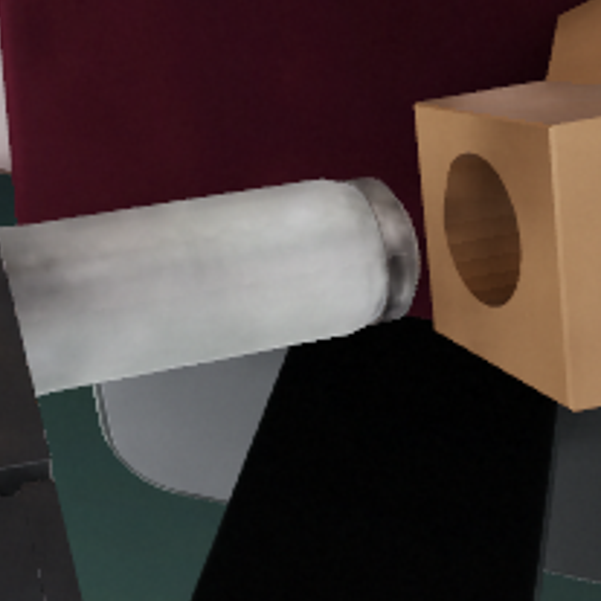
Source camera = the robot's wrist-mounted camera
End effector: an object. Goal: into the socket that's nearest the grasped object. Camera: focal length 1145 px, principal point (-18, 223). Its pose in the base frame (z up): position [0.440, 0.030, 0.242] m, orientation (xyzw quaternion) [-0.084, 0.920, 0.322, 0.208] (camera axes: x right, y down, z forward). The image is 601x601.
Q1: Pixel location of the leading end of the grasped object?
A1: (396, 245)

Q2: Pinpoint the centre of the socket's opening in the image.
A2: (479, 229)

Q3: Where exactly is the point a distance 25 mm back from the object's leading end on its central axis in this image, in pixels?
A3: (246, 271)

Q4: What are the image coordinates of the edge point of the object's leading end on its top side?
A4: (384, 183)

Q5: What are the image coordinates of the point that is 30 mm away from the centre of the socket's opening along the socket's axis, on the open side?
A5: (303, 260)

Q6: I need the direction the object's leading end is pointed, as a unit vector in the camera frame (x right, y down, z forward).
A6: [0.98, -0.17, 0.05]

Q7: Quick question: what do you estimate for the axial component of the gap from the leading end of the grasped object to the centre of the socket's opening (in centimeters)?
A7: 1.61 cm

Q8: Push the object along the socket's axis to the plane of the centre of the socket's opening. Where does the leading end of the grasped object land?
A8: (493, 228)

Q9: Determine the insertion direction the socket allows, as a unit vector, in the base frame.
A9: [-0.82, -0.13, -0.55]

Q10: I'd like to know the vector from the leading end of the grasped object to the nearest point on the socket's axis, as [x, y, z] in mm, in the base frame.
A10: [1.6, 3.3, -3.2]

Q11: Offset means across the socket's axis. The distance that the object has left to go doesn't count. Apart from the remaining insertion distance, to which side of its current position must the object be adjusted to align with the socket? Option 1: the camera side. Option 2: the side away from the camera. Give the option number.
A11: 2

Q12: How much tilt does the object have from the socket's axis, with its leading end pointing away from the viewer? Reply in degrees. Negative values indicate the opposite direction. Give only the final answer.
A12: 1

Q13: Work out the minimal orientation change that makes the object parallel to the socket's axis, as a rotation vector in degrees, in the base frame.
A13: [0, 0, 0]

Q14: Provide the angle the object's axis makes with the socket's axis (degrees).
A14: 1°
